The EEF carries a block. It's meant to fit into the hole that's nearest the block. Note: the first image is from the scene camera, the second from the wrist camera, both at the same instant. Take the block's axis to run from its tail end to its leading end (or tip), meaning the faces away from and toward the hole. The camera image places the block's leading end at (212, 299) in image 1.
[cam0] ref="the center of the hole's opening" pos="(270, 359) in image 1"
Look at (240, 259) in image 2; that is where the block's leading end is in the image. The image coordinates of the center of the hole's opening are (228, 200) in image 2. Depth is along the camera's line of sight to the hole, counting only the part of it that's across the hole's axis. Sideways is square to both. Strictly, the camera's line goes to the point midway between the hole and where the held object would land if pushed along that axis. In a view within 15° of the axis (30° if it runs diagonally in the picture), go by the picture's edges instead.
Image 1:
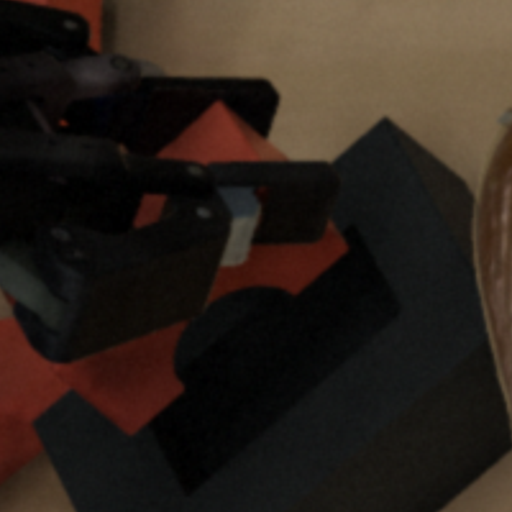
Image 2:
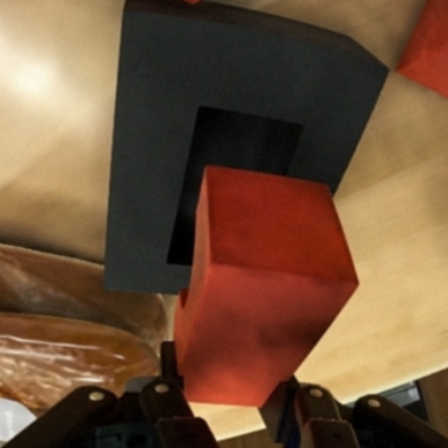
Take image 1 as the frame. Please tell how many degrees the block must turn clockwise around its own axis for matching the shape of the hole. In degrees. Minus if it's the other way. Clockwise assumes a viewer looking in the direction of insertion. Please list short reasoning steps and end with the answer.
Across its leading end, its midline runs from (103, 393) to (322, 205)
Matched to the hole, that would run from (101, 389) to (324, 209)
So it's rolled about 3° counterclockwise
Final answer: 3
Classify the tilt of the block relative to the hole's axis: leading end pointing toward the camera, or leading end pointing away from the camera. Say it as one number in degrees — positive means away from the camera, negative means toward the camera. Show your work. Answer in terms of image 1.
Leading end at (212, 299)
10 mm back along its center line: (192, 282)
If it were straight, that would be at (189, 281)
The difference has a component of 1.8 px toward the camera
At about 2.62 px/mm, that's 1.8 / 2.62 = 0.7 mm
Its tail end leans asin(0.7 / 10) = 4° that way, so its leading end points away from the camera
Final answer: 4
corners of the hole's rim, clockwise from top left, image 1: (139, 407), (353, 222), (403, 311), (186, 498)
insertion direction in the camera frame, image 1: [0.57, 0.43, 0.70]
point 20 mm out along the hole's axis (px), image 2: (235, 235)
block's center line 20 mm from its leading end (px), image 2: (244, 306)
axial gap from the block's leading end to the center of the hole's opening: 28.5 mm
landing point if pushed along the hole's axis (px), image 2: (229, 207)
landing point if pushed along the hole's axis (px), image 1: (277, 349)
